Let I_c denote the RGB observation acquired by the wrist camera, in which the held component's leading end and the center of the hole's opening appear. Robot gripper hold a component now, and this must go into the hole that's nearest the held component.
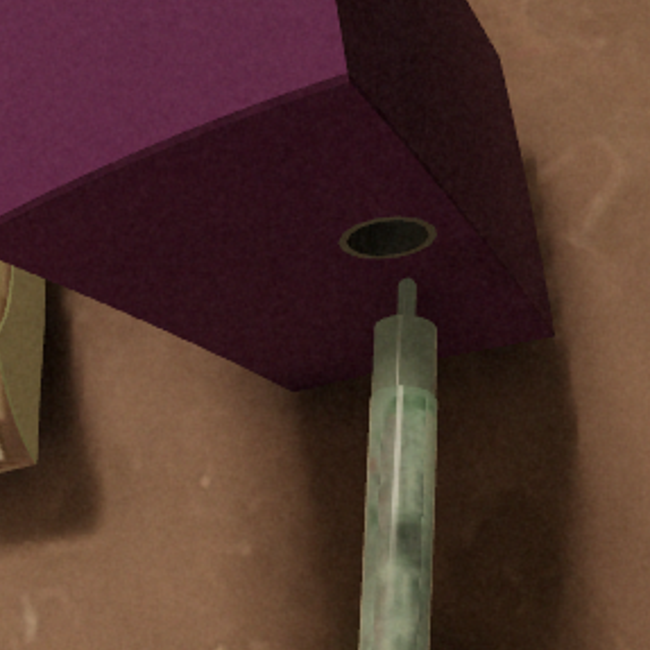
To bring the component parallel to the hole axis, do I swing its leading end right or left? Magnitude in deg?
Left, 8°

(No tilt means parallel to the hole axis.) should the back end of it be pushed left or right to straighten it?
right

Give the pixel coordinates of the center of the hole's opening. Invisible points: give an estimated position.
(387, 238)

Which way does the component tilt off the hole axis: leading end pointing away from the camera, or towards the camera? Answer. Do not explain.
Away

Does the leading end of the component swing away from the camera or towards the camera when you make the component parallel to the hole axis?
Towards

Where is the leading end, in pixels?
(407, 279)

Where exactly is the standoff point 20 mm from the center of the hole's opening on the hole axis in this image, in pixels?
(409, 387)

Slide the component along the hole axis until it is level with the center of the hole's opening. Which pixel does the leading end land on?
(400, 236)

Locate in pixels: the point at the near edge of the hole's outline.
(385, 220)
